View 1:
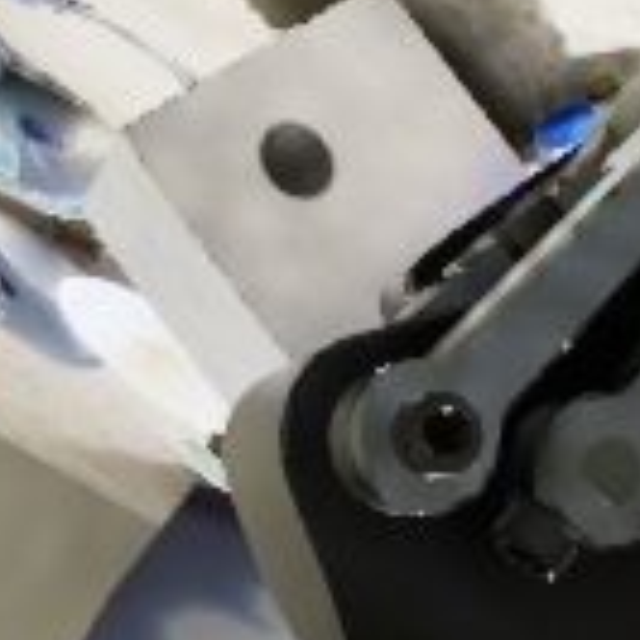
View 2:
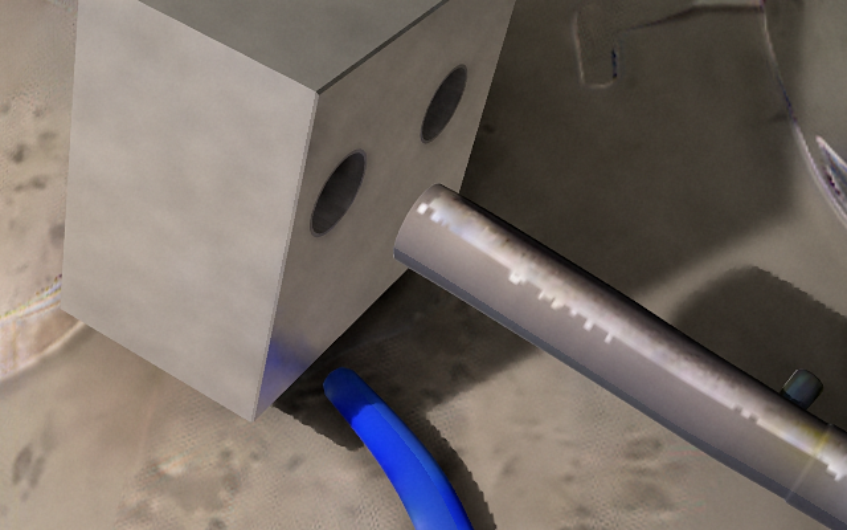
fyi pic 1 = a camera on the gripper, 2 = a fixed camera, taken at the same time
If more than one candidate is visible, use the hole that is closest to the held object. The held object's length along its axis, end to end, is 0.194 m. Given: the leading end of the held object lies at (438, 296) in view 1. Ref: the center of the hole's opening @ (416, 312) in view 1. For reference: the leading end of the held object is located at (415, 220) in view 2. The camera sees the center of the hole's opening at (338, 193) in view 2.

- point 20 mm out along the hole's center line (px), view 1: (453, 288)
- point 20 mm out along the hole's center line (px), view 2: (422, 238)
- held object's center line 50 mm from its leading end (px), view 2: (632, 351)
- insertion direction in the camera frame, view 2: [-0.85, -0.46, 0.25]
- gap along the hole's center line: 17 mm
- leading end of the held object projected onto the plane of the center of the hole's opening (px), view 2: (342, 182)
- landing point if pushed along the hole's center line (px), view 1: (406, 316)
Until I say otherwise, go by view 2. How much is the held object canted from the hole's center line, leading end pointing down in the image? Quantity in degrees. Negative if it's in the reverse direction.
-3
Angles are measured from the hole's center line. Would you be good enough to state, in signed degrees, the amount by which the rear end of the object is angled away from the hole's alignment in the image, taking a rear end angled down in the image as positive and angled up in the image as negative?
+3°
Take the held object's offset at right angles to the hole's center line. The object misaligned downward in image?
No
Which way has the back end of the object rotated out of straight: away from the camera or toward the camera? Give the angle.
Away from the camera, 2°
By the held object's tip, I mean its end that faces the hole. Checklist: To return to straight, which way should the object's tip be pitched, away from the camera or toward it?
The tip should be pitched 2° away from the camera.
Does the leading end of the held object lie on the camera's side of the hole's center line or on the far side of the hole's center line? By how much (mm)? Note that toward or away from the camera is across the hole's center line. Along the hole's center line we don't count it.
camera's side, 1 mm
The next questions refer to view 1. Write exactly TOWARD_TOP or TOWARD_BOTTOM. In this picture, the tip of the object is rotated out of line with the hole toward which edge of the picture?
TOWARD_BOTTOM
